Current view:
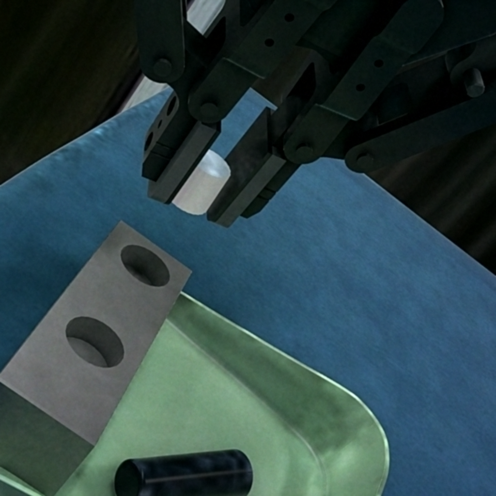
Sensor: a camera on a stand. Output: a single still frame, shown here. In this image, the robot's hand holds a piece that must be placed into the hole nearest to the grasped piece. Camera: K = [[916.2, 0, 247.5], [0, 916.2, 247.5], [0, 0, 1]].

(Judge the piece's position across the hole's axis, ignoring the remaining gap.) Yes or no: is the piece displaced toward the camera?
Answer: No
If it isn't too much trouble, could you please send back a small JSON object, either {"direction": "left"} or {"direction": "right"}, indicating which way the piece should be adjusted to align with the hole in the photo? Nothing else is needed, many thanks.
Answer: {"direction": "right"}
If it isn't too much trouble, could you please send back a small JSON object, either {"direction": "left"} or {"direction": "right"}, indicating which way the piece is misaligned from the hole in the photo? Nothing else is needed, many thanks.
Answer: {"direction": "left"}
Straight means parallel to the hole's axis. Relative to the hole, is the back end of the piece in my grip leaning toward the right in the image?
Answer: No
